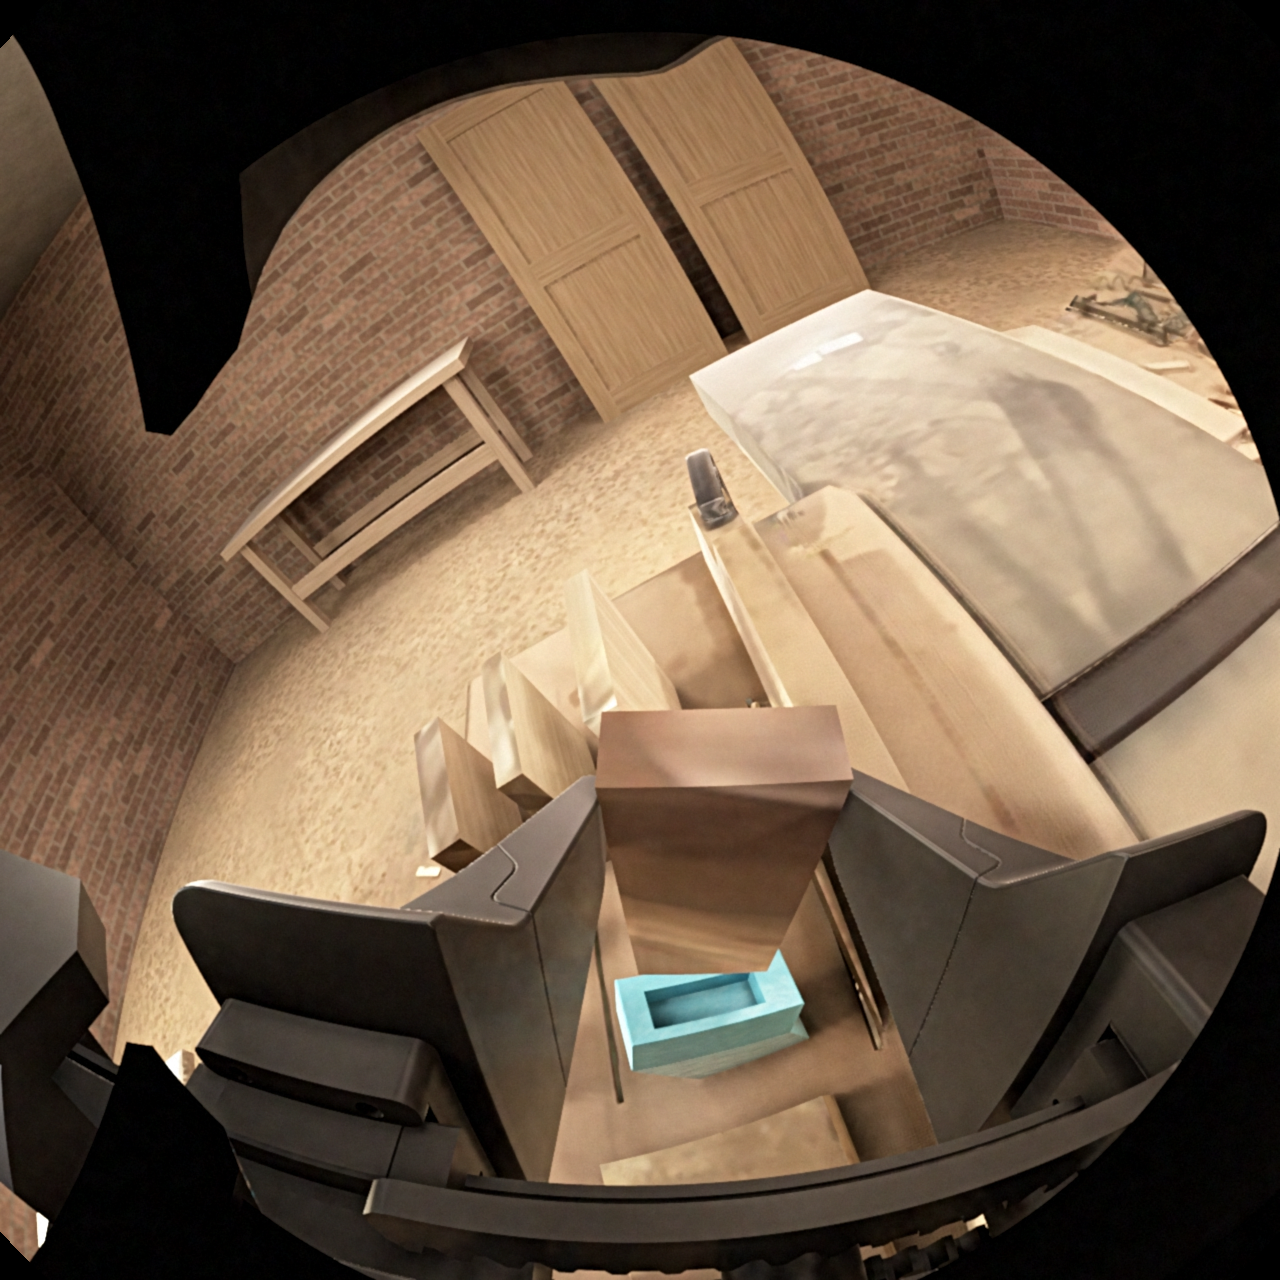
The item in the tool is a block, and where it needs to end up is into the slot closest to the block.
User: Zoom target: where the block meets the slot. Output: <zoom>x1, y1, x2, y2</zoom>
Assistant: <zoom>500, 450, 1260, 1210</zoom>
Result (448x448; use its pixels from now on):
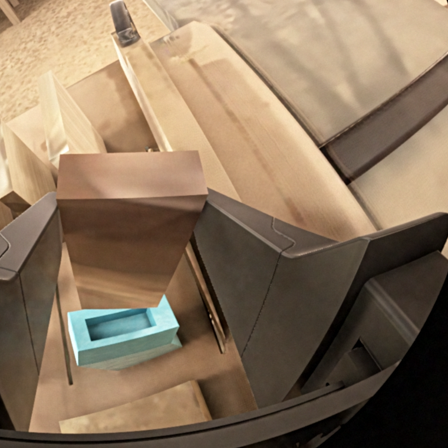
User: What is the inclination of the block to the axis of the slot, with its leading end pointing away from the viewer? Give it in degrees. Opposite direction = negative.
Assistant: 15
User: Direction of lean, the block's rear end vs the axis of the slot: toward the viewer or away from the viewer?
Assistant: Toward
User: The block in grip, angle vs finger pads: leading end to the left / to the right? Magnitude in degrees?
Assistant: Right, 2 degrees
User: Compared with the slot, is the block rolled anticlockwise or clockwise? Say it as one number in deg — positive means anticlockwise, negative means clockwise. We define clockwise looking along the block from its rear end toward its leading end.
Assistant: -15
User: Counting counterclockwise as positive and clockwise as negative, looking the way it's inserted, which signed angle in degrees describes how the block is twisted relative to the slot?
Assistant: -15°
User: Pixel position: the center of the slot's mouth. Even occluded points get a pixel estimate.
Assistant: (120, 323)
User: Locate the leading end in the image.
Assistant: (119, 295)
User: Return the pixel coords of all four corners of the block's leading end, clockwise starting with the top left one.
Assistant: (82, 283), (155, 281), (157, 307), (81, 309)
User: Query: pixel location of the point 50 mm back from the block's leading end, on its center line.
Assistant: (123, 264)
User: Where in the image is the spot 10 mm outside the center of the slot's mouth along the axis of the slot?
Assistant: (122, 315)
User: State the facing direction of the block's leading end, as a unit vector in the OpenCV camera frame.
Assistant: [0.06, 0.72, 0.69]
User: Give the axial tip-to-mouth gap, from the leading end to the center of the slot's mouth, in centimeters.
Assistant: 3.33 cm
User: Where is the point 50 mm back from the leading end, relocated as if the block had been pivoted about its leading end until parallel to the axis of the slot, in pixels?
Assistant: (127, 240)
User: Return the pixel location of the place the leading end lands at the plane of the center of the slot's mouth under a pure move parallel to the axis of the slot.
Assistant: (115, 321)
